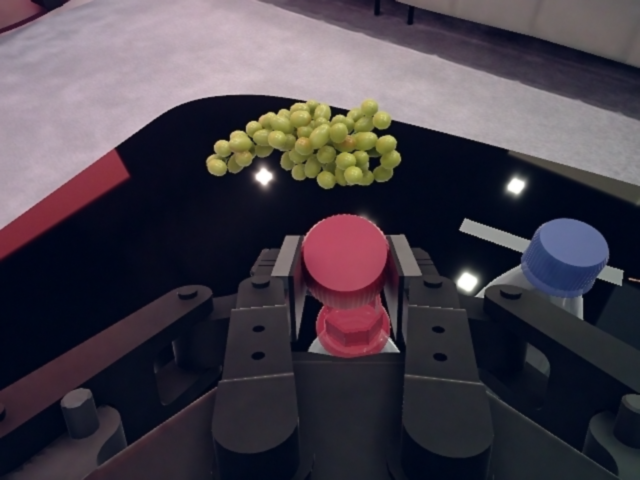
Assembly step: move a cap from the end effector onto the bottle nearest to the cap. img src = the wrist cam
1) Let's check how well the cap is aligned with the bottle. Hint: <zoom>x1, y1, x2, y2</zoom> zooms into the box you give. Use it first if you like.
<zoom>290, 190, 460, 360</zoom>
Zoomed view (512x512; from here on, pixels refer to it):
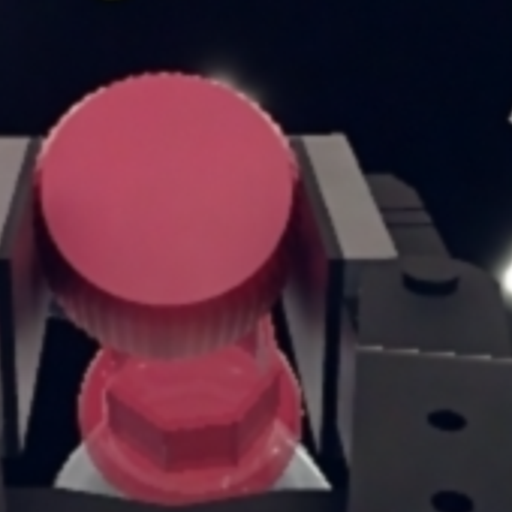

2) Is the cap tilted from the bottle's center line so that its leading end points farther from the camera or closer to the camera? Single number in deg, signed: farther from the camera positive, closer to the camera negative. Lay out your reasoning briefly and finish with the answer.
If it were straight, the cap would be seen about 36° from end-on
It's seen about 20° from end-on
Its tail end leans 36 - 20 = 16° closer to the camera, so its leading end points farther from the camera
So: +16

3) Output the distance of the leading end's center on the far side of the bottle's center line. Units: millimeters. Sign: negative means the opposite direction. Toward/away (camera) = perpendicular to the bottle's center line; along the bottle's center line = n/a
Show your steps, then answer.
Leading end at (165, 236), bottle at (188, 347)
Gap along the axis ≈ 24.8 mm
Pushed straight on, it lands at (170, 344)
Its miss has a component of 3.4 px farther from the camera
Scale that way ≈ 6.49 px/mm
Offset = 3.4 / 6.49 = 0.5 mm
So: +0.5

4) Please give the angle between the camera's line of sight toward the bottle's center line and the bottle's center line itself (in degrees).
31°

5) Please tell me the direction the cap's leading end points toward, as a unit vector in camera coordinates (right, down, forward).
[0.05, 0.41, 0.91]

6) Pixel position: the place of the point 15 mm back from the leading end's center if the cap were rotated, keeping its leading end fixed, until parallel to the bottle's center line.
(162, 156)
